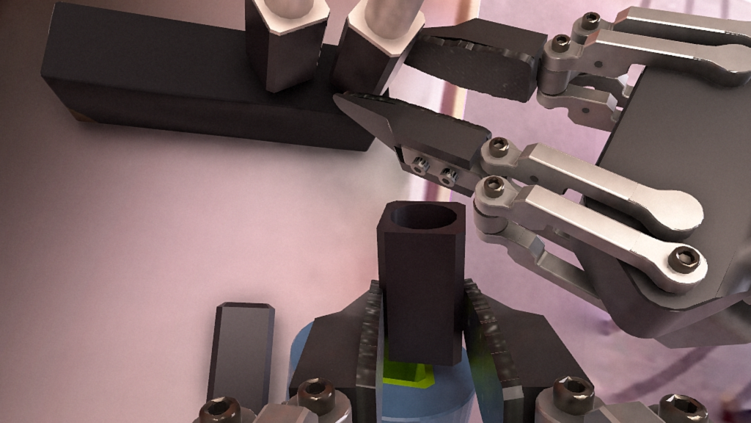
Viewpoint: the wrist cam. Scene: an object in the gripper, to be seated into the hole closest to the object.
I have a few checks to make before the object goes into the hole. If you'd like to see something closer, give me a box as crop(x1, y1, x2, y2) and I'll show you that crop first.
crop(260, 123, 560, 423)
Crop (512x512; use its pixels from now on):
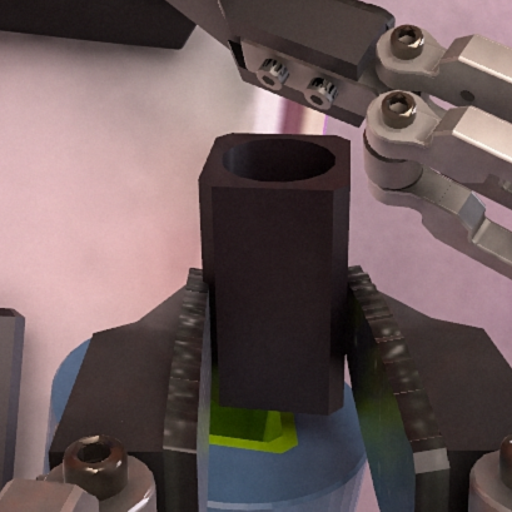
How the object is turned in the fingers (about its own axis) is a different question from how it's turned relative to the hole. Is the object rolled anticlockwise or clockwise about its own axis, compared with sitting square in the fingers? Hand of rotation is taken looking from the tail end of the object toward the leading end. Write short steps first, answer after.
Across its leading end, its midline runs from [219, 373] to [340, 382]
Square in the fingers, that would run from [218, 378] to [339, 377]
So it's rolled about 8° clockwise
Answer: clockwise
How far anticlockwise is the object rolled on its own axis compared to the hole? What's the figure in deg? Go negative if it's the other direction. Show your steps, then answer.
Across its leading end, its midline runs from [219, 373] to [340, 382]
Matched to the hole, that would run from [218, 378] to [339, 377]
So it's rolled about 8° clockwise
Answer: -8
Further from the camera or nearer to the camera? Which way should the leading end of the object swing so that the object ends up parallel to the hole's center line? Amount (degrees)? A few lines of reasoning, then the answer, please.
If it were straight, the object would be seen about 60° from end-on
It's seen about 52° from end-on
Its tail end leans 60 - 52 = 8° nearer to the camera, so its leading end points further from the camera
Answer: nearer, 8°
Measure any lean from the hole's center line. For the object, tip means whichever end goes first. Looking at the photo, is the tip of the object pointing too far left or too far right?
It's pointing too far right.
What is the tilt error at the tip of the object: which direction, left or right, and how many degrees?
Right, 9°
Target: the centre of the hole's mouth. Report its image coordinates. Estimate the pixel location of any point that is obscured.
[212, 394]
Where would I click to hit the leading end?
[279, 378]
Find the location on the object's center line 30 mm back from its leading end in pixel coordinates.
[278, 213]
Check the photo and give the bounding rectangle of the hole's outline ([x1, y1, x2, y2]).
[139, 351, 283, 444]
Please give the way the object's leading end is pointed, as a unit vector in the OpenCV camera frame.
[0.04, 0.93, 0.37]
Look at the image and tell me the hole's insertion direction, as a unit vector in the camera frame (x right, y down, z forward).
[-0.14, 0.95, 0.27]
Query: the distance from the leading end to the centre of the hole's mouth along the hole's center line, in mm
5.4 mm
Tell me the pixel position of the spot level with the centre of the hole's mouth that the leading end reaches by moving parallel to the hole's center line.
[273, 406]
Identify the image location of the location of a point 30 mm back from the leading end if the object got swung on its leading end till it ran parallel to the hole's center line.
[311, 206]
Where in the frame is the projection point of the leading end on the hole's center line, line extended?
[217, 366]
